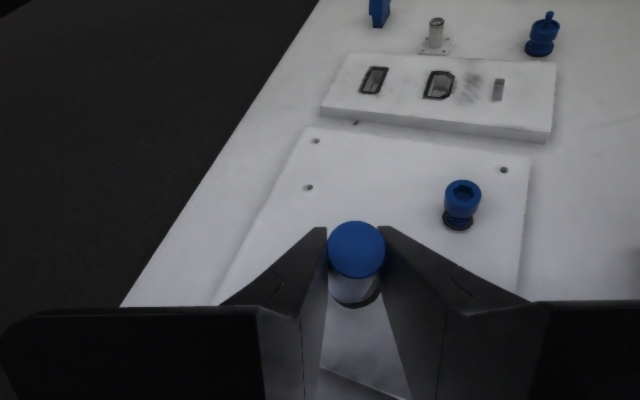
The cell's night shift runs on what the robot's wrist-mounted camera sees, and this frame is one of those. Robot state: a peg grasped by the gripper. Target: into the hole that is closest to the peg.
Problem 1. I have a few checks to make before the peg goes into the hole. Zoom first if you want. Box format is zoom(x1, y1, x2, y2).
zoom(260, 190, 410, 340)
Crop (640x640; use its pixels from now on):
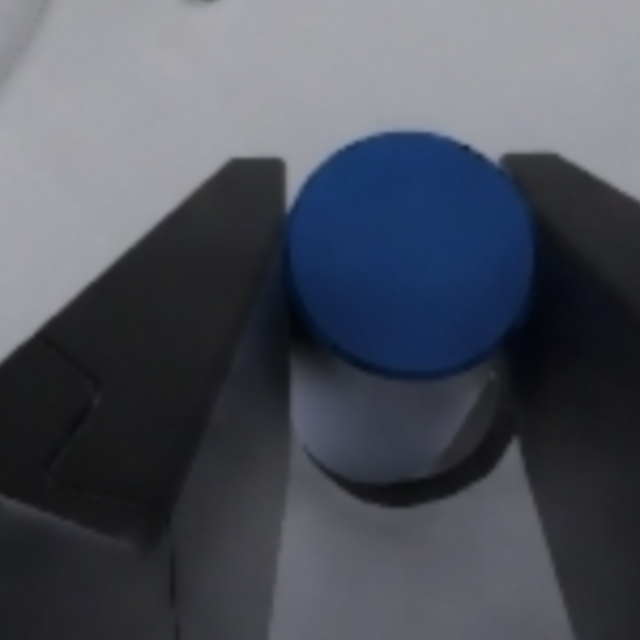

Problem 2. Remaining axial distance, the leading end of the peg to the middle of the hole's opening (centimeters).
0.27 cm

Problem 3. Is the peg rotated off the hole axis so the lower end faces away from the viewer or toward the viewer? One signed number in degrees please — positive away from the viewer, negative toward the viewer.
13.4

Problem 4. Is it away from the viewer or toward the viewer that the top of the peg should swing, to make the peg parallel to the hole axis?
Away

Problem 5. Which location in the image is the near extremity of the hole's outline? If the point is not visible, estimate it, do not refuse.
(437, 474)

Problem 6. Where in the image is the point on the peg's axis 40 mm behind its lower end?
(401, 287)

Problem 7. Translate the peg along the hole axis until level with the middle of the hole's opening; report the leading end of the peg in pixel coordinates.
(378, 405)

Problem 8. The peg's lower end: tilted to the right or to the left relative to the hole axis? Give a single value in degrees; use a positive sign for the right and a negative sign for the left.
-6.5

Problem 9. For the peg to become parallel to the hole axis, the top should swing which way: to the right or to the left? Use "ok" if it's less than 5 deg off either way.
Left

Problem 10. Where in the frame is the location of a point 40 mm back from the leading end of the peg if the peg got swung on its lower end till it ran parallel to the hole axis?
(294, 187)

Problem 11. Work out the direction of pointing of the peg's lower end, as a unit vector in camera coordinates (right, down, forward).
[0.03, 0.39, 0.92]

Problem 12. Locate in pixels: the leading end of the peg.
(374, 394)

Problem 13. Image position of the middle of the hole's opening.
(406, 389)

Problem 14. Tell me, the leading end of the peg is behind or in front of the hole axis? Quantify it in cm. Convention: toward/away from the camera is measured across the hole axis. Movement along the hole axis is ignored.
In front, 0.06 cm
